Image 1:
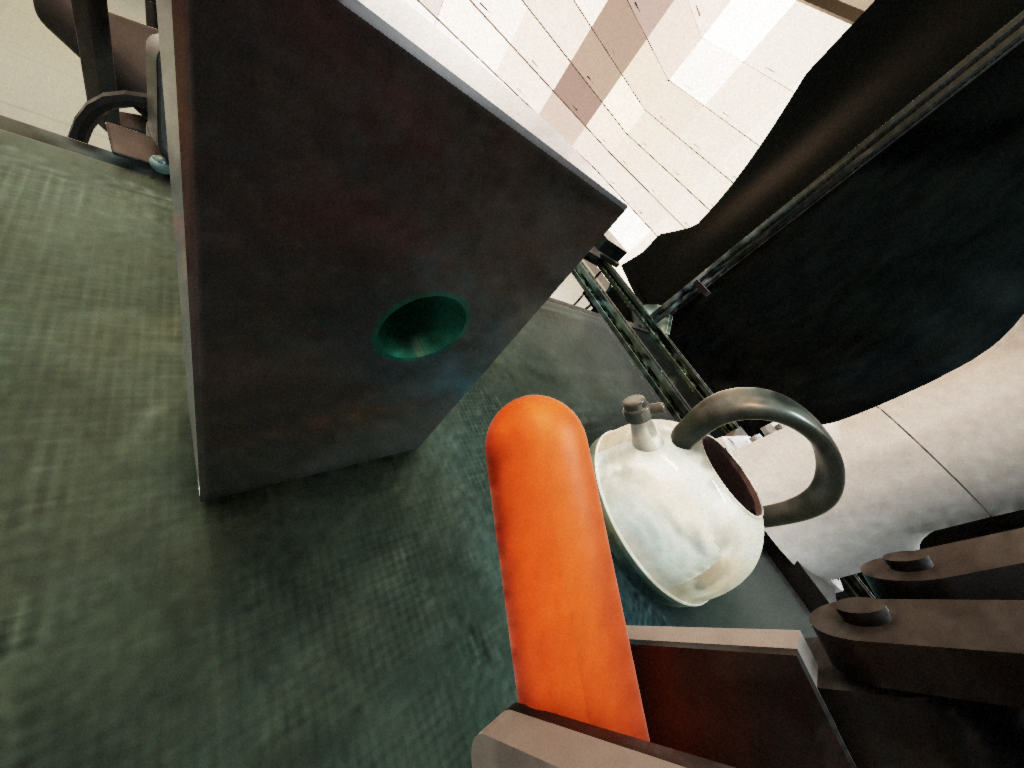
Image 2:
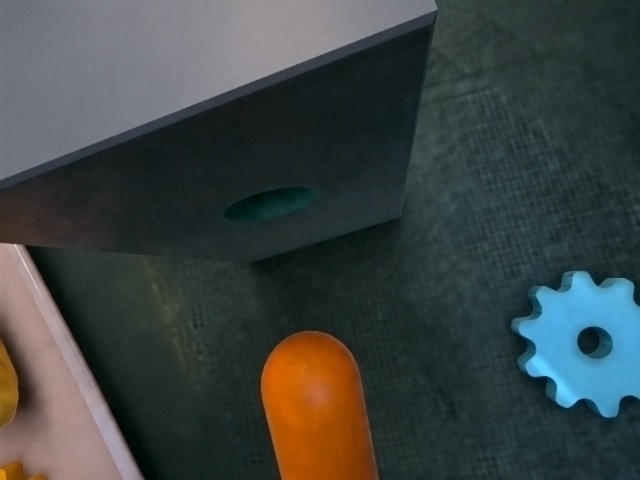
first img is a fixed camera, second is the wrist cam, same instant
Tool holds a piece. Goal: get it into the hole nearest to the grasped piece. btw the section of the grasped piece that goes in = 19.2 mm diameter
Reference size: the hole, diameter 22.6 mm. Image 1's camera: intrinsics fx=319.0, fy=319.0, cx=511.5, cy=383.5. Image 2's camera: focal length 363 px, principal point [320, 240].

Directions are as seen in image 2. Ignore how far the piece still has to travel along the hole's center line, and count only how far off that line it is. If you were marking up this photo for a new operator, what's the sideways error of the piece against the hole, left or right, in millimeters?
Left, 0.7 mm

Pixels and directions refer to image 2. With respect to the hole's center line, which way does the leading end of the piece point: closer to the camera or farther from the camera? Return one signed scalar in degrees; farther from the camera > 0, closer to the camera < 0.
-20

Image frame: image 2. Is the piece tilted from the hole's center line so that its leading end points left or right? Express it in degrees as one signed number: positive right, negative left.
3

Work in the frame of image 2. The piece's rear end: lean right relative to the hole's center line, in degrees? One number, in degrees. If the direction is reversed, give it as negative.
-3

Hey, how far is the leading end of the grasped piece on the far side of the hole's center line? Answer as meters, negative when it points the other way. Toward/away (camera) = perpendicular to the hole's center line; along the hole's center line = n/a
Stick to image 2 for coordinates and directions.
-0.0155

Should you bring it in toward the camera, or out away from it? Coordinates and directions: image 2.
Out away from it

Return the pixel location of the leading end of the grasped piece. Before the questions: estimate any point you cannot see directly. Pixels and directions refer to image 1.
[527, 395]

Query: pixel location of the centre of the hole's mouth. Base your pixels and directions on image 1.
[424, 330]

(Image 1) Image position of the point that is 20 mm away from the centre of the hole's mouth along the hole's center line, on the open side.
[456, 397]

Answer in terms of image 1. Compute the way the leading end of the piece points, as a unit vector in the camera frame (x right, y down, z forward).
[-0.15, -0.96, 0.24]

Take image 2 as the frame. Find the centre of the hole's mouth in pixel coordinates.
[270, 205]

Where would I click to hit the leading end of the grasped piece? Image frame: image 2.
[301, 336]

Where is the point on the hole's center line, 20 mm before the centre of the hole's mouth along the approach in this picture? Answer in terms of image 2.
[292, 286]

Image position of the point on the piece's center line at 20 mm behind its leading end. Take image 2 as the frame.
[320, 429]

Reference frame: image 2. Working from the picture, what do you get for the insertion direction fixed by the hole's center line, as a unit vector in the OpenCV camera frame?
[-0.27, -0.95, 0.15]

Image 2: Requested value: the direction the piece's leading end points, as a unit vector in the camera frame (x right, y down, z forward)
[-0.18, -0.96, -0.20]

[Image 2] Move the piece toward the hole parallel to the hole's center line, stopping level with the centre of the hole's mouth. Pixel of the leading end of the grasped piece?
[261, 185]

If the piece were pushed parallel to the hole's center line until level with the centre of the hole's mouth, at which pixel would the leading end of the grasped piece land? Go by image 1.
[464, 286]

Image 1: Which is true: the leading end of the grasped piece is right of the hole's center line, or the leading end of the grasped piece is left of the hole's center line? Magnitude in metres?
0.0132 m right
